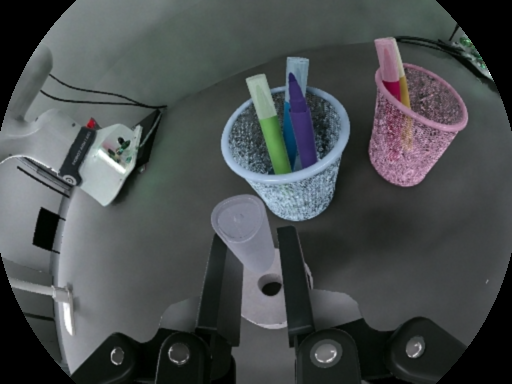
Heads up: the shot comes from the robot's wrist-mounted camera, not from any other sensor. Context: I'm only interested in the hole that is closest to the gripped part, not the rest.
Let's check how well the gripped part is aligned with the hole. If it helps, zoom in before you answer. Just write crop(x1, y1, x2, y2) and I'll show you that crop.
crop(170, 170, 360, 360)
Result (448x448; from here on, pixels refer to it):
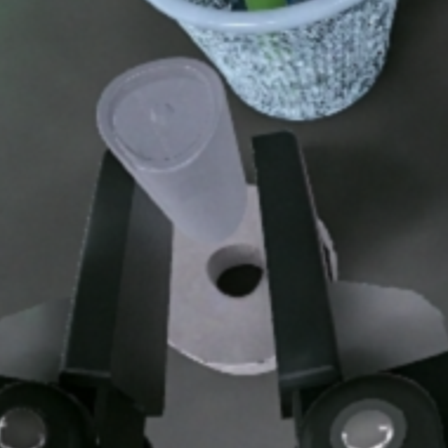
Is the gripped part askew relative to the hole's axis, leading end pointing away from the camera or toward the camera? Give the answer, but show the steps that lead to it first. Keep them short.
If it were straight, the gripped part would be seen about 28° from end-on
It's seen about 21° from end-on
Its rear end leans 28 - 21 = 7° toward the camera, so its leading end points away from the camera
Final answer: away
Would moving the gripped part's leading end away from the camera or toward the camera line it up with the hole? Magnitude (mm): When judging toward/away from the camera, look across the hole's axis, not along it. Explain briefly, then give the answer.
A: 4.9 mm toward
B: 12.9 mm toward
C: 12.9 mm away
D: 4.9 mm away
Leading end at (207, 202), hole at (236, 269)
Gap along the axis ≈ 55.8 mm
Pushed straight in, it lands at (239, 284)
Its miss has a component of 15.0 px toward the camera
Scale that way ≈ 3.09 px/mm
Offset = 15.0 / 3.09 = 4.9 mm
Final answer: D
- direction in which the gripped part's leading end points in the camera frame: [0.17, 0.62, 0.77]
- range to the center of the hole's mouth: 13.3 cm
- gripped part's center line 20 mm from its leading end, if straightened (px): (185, 141)
